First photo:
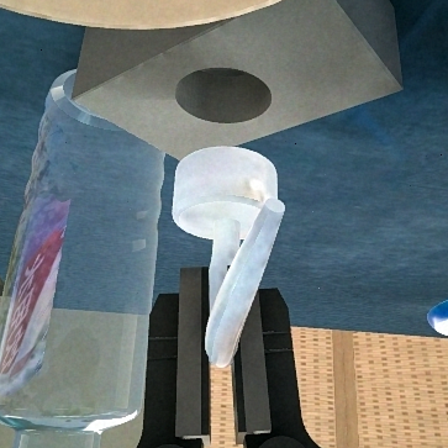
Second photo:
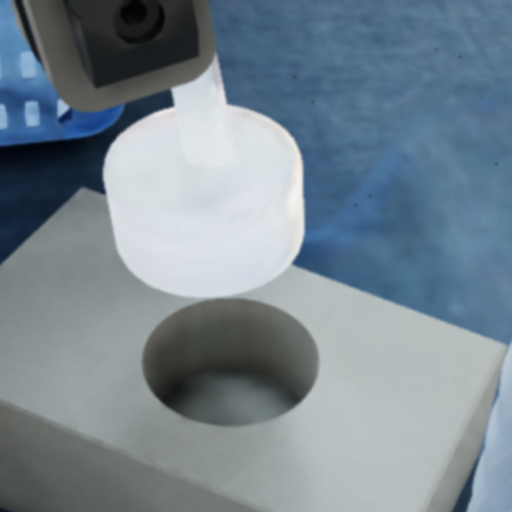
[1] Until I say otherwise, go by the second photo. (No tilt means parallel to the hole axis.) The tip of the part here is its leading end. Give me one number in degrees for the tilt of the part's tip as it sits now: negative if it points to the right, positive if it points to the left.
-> -5°

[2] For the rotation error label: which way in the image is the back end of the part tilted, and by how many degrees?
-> Left, 5°

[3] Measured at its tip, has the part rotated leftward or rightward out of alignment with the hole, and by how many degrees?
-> Rightward, 5°

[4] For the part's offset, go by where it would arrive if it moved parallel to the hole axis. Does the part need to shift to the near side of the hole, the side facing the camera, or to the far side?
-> near

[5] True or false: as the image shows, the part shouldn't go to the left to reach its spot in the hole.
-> True

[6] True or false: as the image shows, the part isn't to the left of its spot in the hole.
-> False

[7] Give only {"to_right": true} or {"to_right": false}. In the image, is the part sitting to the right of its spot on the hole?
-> {"to_right": false}
